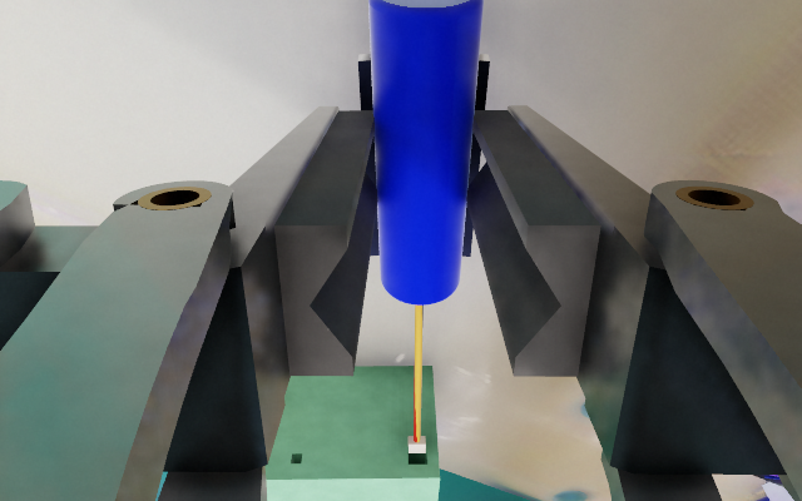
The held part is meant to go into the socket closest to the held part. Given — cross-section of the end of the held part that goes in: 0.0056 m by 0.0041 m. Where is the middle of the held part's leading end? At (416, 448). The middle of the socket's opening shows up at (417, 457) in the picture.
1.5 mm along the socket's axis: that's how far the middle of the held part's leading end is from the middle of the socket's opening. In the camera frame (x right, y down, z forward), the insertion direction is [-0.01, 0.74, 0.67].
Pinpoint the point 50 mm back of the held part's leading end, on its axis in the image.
(418, 354)

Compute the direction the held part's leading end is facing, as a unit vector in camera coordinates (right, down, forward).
[0.01, 0.75, 0.66]

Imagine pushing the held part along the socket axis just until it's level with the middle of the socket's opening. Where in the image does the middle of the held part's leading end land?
(416, 451)

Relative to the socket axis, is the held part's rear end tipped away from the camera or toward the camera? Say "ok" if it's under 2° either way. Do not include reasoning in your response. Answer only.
ok

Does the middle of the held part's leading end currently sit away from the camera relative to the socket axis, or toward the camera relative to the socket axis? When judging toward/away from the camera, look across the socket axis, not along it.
away

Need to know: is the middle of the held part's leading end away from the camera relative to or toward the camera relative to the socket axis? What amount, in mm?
away, 2.2 mm
